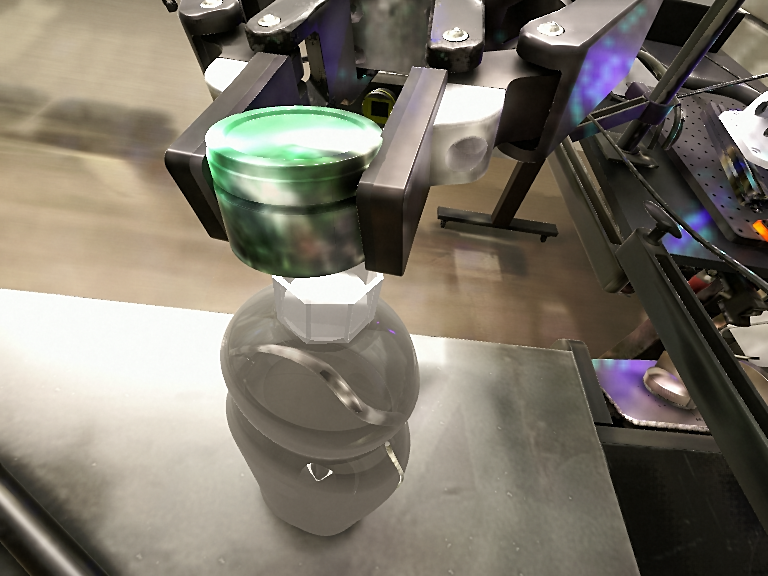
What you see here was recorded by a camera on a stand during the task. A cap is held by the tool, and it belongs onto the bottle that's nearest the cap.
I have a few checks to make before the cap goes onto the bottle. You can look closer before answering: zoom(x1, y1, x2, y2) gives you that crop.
zoom(180, 60, 450, 330)
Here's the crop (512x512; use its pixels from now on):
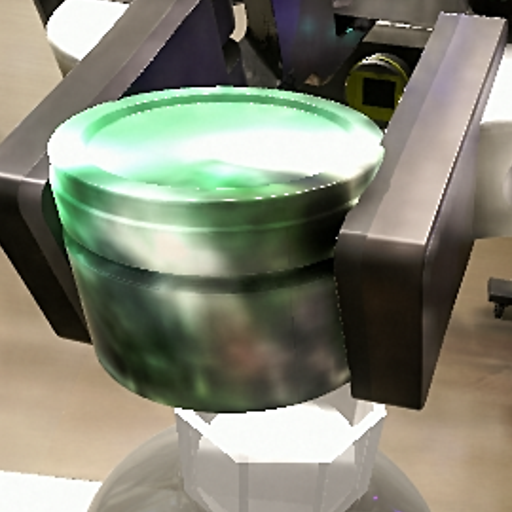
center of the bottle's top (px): (282, 379)
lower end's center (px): (244, 324)
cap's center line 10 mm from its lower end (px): (235, 237)
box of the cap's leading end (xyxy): [94, 257, 385, 415]
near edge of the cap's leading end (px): (235, 415)
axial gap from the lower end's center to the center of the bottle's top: 8.1 mm
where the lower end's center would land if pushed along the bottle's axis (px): (244, 375)
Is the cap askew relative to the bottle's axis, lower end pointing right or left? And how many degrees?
4.9° right
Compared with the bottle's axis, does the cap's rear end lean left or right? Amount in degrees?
4.9° left
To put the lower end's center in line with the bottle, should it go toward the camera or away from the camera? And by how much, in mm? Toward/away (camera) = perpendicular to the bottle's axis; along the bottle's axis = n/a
0.5 mm toward
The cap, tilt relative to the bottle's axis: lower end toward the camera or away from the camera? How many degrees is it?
11.9° toward
